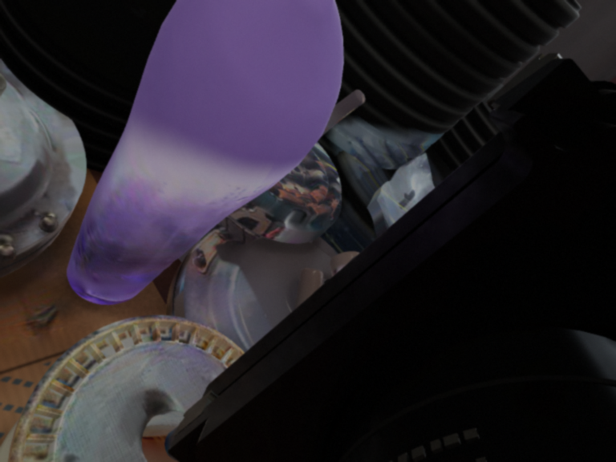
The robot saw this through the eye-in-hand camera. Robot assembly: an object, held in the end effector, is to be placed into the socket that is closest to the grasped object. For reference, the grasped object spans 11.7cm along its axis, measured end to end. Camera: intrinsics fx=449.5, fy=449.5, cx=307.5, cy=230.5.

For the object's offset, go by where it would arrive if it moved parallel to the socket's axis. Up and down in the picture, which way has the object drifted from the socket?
Down

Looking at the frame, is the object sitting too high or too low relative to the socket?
Too low

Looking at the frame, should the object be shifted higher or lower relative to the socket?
Higher

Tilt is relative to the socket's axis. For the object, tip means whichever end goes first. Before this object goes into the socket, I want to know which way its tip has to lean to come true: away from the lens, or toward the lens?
Away from the lens

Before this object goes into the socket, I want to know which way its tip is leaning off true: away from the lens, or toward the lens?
Toward the lens

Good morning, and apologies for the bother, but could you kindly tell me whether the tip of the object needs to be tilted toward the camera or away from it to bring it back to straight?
Away
